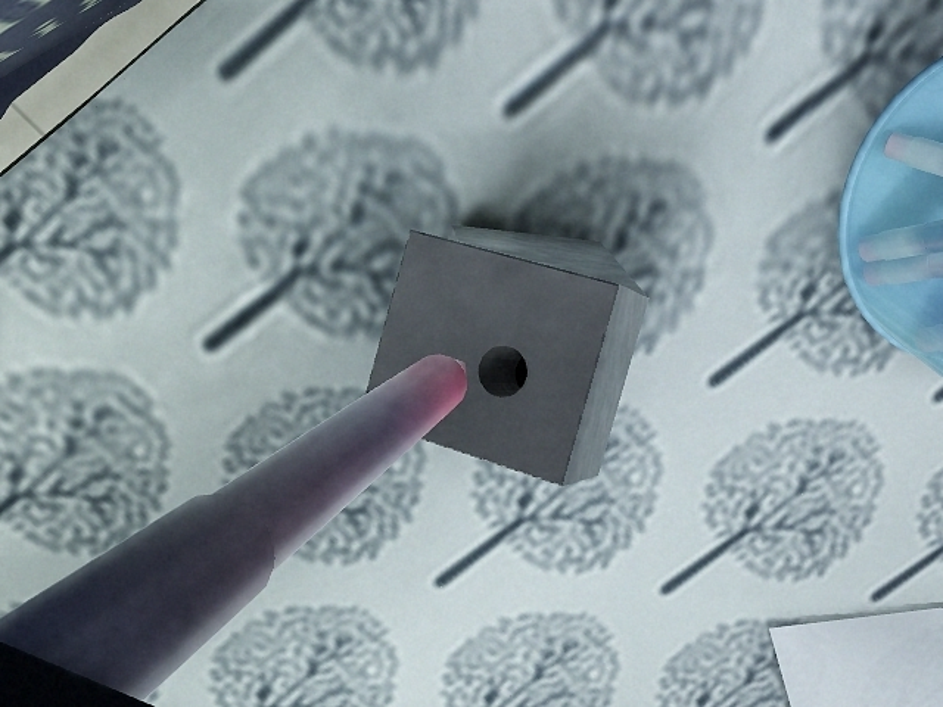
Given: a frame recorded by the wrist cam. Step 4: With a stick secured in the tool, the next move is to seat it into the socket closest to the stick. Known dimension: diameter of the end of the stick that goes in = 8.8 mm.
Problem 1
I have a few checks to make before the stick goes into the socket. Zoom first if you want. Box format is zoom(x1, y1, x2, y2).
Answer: zoom(340, 260, 570, 490)
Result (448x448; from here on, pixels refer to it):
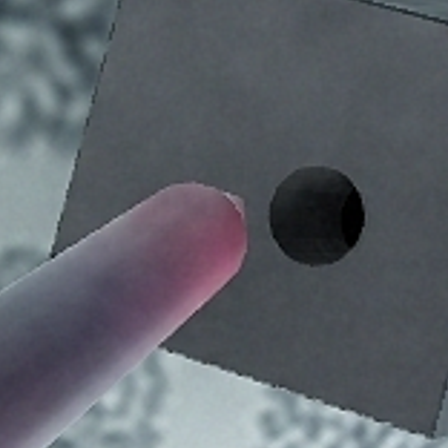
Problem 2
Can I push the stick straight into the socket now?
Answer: Not yet. Tilt the stick's rear end 10 degrees up in the image and 9 degrees away from the camera, pivoting on its leading end. Then guide it straight in.
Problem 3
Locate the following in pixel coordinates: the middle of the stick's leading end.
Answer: [233, 206]
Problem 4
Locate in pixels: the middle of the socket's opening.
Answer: [316, 215]
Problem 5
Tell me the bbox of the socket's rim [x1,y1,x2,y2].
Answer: [268, 166, 364, 265]
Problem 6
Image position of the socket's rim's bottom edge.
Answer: [312, 266]
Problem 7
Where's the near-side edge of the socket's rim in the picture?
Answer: [364, 219]
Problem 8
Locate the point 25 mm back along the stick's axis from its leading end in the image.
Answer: [164, 258]
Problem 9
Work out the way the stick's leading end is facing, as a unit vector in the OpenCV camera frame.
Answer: [0.19, -0.14, 0.97]
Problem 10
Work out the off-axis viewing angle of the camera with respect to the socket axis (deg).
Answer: 18
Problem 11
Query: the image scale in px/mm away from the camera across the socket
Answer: 10.1
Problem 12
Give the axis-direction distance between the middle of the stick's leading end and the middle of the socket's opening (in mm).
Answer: 22.6
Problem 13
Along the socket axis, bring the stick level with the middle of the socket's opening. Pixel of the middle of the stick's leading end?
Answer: [314, 212]
